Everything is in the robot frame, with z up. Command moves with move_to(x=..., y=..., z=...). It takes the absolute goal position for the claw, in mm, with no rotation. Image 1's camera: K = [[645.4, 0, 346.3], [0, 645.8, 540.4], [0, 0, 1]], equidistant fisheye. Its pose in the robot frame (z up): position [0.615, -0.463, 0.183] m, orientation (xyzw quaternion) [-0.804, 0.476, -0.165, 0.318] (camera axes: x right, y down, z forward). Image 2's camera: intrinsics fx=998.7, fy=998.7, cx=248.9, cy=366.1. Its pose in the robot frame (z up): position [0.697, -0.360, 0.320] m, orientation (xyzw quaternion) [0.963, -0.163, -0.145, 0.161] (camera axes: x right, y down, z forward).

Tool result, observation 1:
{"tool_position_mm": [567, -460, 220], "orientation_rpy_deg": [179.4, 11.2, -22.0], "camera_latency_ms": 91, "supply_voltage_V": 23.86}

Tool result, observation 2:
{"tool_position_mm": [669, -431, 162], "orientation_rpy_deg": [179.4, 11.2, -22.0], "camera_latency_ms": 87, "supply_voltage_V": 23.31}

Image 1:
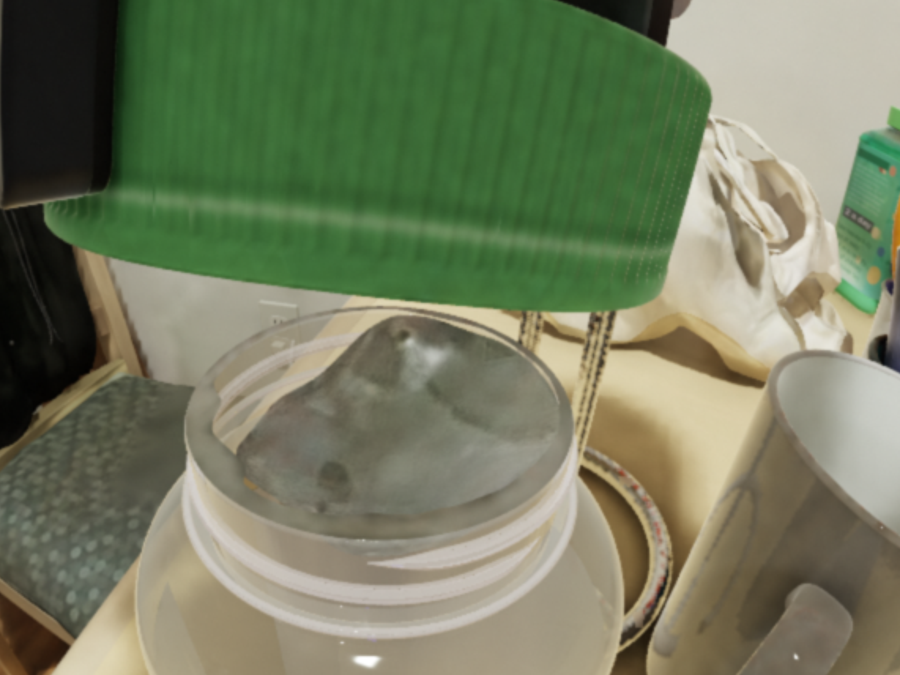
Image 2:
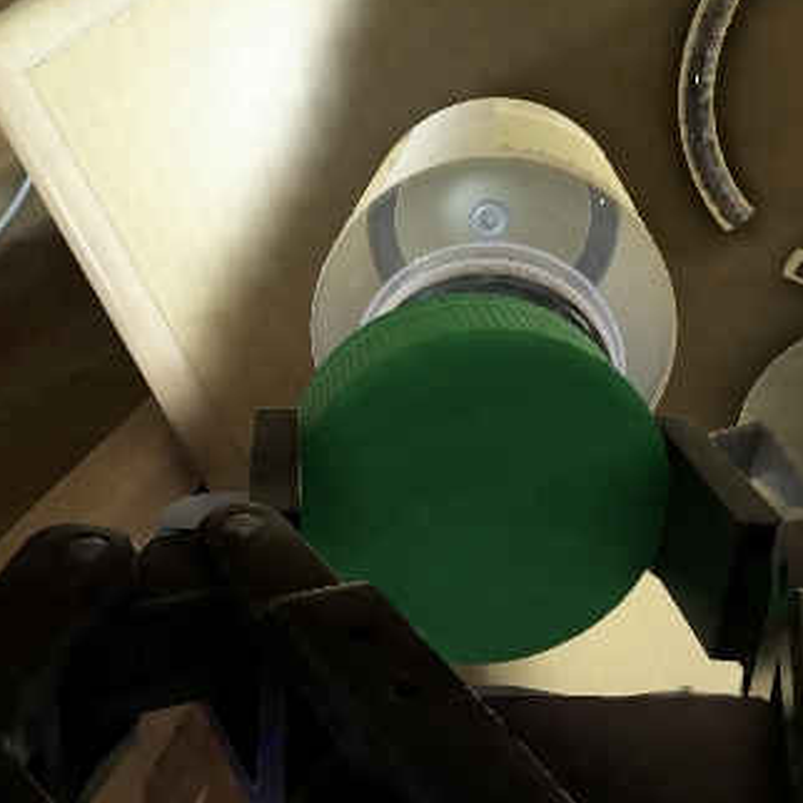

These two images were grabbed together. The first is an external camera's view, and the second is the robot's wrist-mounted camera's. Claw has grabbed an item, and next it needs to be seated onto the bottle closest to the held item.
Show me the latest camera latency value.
87 ms
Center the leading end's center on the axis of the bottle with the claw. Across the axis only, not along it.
move_to(x=673, y=-431, z=162)
